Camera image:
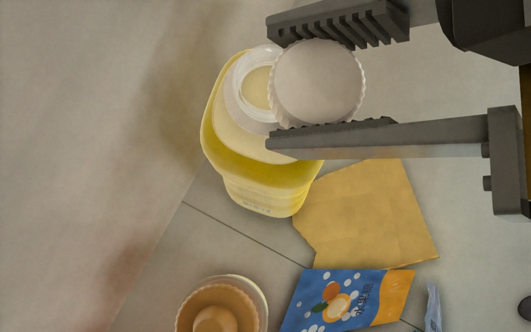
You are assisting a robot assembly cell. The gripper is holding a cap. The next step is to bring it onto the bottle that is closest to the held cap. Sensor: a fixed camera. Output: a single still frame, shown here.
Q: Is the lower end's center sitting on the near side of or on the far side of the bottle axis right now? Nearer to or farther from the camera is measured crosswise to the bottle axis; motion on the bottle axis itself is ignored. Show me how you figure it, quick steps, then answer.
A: Lower end at [312, 95], bottle at [269, 78]
Gap along the axis ≈ 4.4 mm
Pushed straight on, it lands at [311, 98]
Its miss has a component of 15.9 px to the near side
Scale that way ≈ 2.81 px/mm
Offset = 15.9 / 2.81 = 5.7 mm
Answer: near side
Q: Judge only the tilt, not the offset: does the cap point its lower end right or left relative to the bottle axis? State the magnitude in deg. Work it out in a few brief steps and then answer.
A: Lower end at [312, 95]
10 mm back along its center line: [316, 86]
If it were straight, that would be at [314, 85]
The difference has a component of 1.3 px right
At about 3.16 px/mm, that's 1.3 / 3.16 = 0.4 mm
Its top leans asin(0.4 / 10) = 2° that way, so its lower end points left
Answer: 2 degrees left
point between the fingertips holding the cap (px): [284, 90]
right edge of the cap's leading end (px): [357, 100]
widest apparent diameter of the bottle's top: 74 px
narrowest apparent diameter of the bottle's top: 70 px
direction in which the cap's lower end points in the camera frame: [-0.03, 0.16, 0.99]
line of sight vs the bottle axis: 19 degrees
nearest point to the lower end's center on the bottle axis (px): [269, 74]
